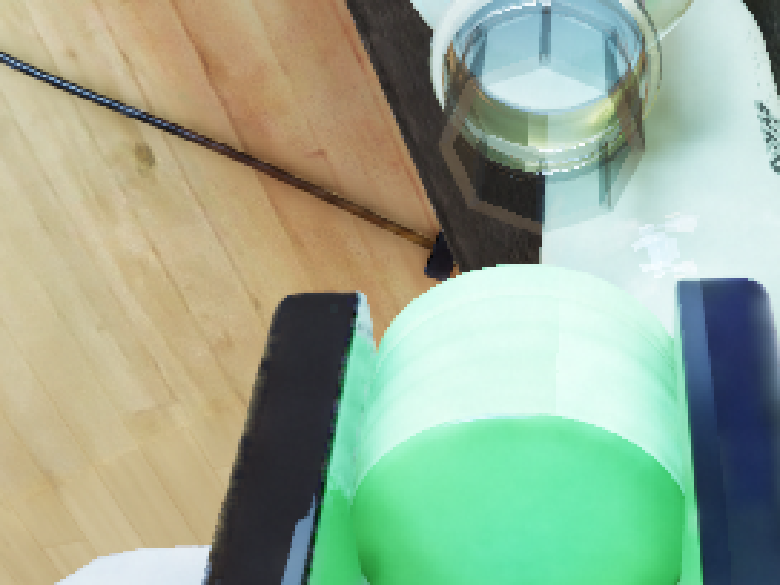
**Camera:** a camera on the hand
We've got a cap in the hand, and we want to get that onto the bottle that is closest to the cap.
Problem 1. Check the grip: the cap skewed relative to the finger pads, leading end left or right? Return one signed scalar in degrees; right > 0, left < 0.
1
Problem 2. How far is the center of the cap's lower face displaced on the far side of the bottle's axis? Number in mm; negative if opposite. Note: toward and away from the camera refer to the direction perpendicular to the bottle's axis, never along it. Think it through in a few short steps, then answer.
Leading end at (528,389), bottle at (542,147)
Gap along the axis ≈ 31.9 mm
Pushed straight on, it lands at (538,188)
Its miss has a component of 41.1 px farther from the camera
Scale that way ≈ 8.62 px/mm
Offset = 41.1 / 8.62 = 4.8 mm
Answer: 4.8
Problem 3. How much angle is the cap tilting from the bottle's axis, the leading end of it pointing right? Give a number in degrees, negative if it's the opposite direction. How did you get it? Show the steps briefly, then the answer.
Leading end at (528,389)
10 mm back along its center line: (524,473)
If it were straight, that would be at (523,472)
The difference has a component of 0.5 px right
At about 13.09 px/mm, that's 0.5 / 13.09 = 0.0 mm
Its back end leans asin(0.0 / 10) = 0° that way
Answer: 0
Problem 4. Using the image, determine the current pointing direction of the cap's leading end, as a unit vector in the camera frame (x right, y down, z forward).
[0.09, -0.53, 0.84]
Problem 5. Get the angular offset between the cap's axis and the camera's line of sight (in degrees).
40
